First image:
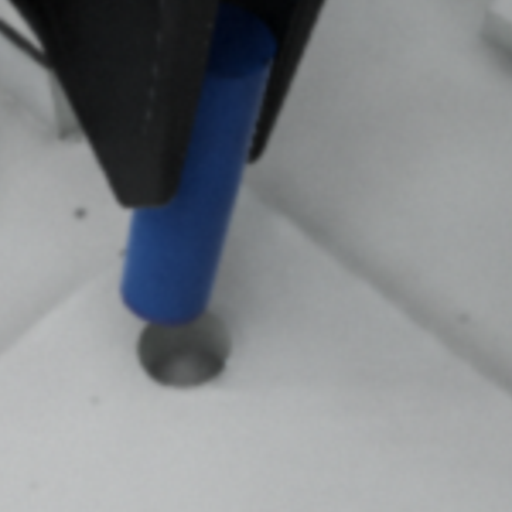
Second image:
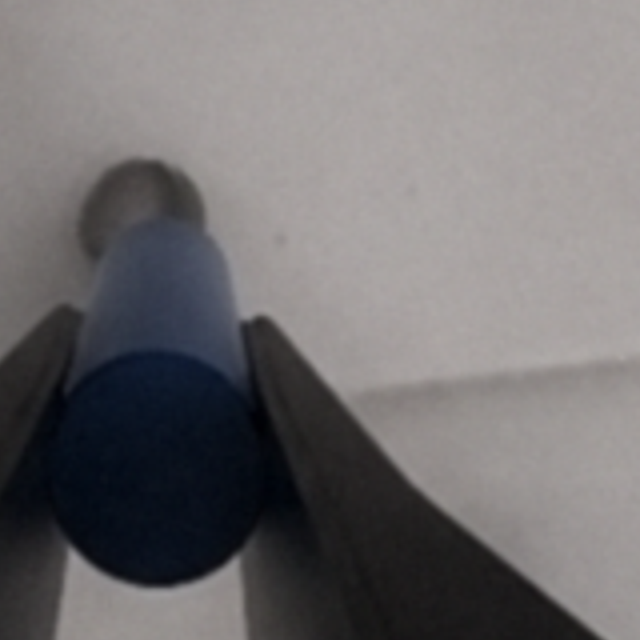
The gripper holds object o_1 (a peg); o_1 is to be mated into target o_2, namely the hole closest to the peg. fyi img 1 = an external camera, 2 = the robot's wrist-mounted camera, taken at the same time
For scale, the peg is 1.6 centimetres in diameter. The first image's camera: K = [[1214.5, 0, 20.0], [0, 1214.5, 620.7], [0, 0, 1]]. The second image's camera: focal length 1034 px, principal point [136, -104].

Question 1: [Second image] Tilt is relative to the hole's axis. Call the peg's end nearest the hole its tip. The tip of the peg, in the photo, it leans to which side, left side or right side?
right

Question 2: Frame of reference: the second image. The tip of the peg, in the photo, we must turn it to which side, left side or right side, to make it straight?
left

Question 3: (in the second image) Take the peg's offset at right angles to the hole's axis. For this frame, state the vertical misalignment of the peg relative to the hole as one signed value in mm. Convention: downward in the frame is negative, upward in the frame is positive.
-4.5 mm

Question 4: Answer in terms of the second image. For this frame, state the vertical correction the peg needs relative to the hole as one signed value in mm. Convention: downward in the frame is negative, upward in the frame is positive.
+4.5 mm
